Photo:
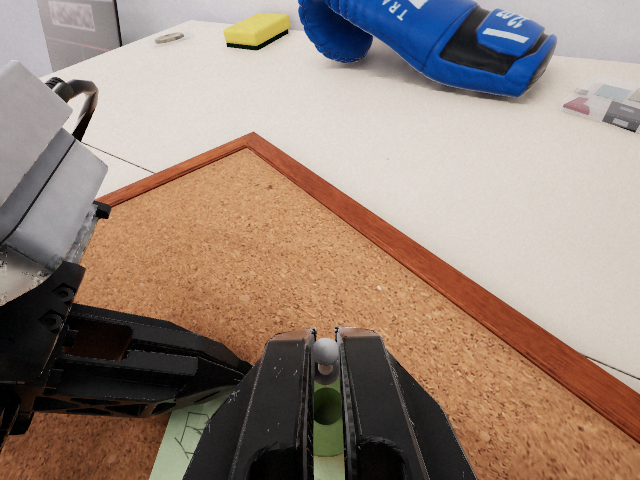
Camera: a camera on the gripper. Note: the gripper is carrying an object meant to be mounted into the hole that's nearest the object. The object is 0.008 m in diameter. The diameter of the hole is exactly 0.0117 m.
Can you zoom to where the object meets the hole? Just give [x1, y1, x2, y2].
[250, 340, 380, 470]
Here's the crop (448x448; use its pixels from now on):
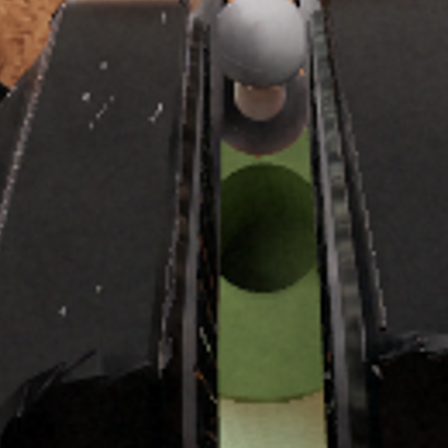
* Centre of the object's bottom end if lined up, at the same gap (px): [248, 158]

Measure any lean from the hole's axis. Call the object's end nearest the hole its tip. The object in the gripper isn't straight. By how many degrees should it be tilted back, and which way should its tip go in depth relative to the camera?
3°, tip toward the camera

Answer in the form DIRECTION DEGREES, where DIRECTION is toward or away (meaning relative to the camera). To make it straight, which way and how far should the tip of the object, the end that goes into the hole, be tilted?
toward 3
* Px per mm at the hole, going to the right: 10.7
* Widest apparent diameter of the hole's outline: 130 px
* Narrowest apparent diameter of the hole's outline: 123 px

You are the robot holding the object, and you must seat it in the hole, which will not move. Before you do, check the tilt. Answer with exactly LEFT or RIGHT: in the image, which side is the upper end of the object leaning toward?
RIGHT

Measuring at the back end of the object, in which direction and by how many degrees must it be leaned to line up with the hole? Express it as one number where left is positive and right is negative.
+5°
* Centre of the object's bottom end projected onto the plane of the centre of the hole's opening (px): [271, 227]
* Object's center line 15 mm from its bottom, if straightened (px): [241, 80]
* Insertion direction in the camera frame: [0.09, 0.70, 0.71]
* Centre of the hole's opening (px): [263, 225]
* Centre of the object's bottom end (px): [257, 160]
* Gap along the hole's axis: 16 mm
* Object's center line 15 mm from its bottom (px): [259, 86]
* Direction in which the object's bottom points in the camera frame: [0.00, 0.68, 0.73]
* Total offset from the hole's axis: 1 mm
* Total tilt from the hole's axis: 6 degrees
